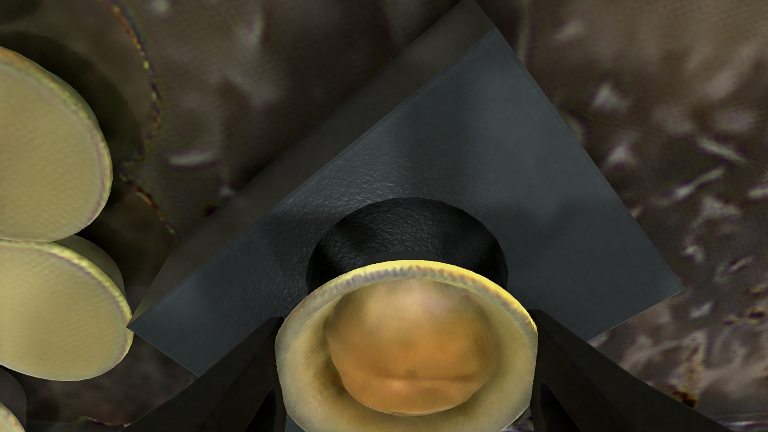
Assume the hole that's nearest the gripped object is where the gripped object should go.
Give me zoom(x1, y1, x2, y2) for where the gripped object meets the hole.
zoom(150, 32, 550, 432)
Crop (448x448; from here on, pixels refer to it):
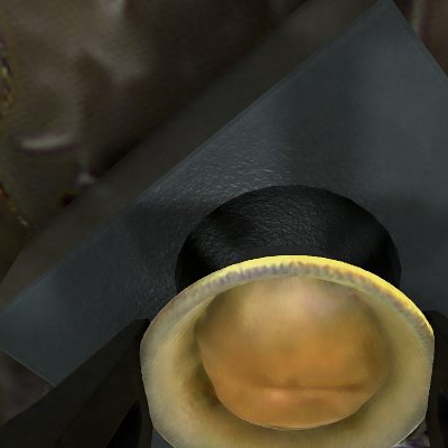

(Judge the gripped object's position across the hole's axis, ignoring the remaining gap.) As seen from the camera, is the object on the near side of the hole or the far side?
far

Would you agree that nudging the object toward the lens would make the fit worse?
No

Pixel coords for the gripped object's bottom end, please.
(284, 307)

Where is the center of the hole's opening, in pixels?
(287, 283)

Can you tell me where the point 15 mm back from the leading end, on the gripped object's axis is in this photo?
(286, 359)

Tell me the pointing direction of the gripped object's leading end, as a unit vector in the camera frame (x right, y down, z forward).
[0.01, -0.50, 0.87]

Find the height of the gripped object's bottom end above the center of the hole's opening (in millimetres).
2.3

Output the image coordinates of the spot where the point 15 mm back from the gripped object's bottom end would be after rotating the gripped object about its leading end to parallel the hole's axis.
(287, 360)
